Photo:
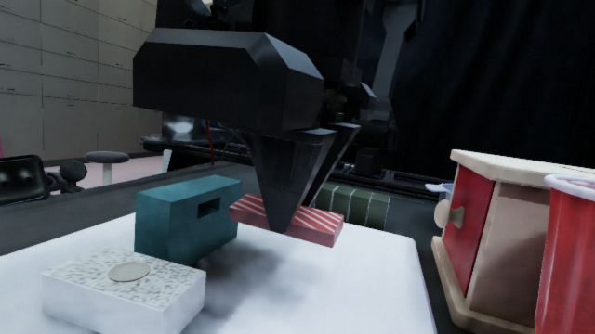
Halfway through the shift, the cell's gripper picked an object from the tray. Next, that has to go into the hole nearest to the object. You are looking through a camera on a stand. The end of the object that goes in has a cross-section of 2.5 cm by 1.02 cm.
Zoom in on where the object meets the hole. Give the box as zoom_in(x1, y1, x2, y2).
zoom_in(160, 70, 390, 300)
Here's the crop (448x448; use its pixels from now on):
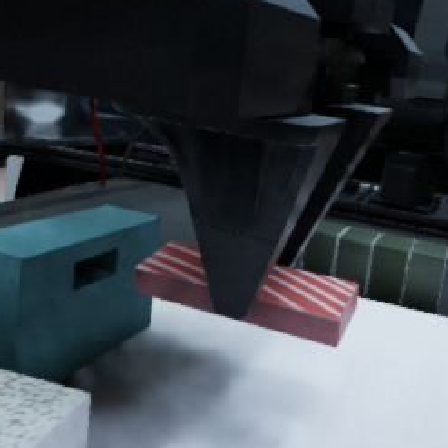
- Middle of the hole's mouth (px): (96,268)
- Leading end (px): (153,265)
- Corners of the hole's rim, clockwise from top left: (74,262), (118,247), (116,273), (72,291)
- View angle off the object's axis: 59 degrees
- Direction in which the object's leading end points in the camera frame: [-0.92, -0.17, 0.36]
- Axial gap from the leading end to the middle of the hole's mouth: 22.5 mm
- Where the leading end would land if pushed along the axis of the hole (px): (103,252)
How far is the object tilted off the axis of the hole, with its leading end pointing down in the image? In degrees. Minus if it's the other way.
0
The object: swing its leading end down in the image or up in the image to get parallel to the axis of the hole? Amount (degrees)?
0 degrees
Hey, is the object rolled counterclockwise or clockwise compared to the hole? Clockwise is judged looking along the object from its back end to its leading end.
Counterclockwise
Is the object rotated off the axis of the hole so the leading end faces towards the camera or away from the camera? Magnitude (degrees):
1 degree away
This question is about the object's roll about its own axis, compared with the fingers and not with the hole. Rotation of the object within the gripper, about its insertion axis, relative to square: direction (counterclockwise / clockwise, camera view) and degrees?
counterclockwise, 9°
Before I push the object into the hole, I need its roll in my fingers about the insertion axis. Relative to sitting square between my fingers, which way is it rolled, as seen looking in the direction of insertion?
Counterclockwise
